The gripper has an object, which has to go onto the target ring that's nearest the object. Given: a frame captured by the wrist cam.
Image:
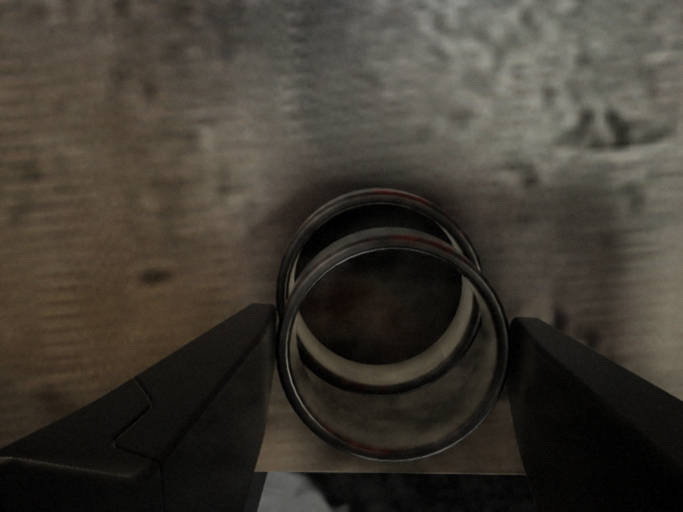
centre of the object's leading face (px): (388, 332)
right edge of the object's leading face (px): (495, 332)
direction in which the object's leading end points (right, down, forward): [0.01, -0.16, 0.99]
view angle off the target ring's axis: 12°

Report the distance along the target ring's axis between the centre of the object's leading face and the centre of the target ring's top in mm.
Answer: Can't tell exactly when looking along the axis: roughly 0 to 11 mm. A look from the side would help.
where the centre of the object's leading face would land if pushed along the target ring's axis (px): (388, 329)

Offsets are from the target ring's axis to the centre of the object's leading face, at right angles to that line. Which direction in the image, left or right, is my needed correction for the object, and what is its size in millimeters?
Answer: Left, 1.5 mm

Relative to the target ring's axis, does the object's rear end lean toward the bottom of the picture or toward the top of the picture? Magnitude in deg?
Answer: 1° down

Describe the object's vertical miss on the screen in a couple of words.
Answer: Too far down
